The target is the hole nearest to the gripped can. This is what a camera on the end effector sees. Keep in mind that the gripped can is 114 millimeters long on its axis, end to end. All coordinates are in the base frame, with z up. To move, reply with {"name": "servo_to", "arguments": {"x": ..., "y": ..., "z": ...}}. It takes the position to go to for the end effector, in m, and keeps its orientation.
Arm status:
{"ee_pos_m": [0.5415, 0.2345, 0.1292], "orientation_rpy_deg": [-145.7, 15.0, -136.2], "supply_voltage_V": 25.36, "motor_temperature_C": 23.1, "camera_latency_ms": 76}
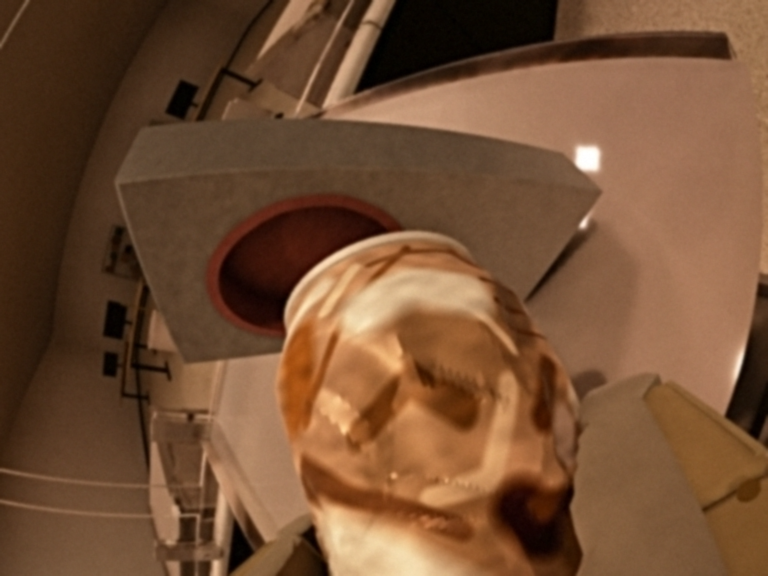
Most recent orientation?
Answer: [-145.7, 15.0, -136.2]

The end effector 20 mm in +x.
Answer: {"name": "servo_to", "arguments": {"x": 0.5615, "y": 0.2345, "z": 0.1292}}
